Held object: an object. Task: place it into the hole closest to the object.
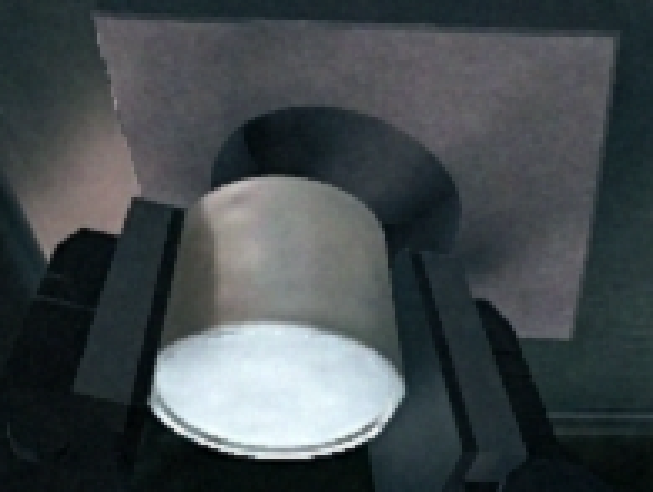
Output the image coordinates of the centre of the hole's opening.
(333, 208)

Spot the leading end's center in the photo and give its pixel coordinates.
(281, 248)

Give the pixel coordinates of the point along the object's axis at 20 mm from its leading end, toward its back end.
(274, 372)

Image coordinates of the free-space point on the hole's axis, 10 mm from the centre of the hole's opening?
(316, 262)

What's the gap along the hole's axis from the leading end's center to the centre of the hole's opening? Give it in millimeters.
6 mm

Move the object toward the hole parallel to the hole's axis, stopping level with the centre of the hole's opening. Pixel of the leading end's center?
(292, 218)

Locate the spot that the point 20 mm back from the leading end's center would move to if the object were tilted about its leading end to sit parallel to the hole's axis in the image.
(236, 366)

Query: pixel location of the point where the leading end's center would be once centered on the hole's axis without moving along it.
(323, 238)

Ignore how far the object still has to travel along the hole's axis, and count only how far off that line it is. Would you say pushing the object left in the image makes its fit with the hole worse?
Yes

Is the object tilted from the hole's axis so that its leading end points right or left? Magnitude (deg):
Left, 13°

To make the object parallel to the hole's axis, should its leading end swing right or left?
Right

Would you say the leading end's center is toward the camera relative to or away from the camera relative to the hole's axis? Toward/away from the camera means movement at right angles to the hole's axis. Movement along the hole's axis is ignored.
Away

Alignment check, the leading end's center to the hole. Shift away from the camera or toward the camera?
Toward

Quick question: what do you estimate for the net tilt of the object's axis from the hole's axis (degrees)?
13°
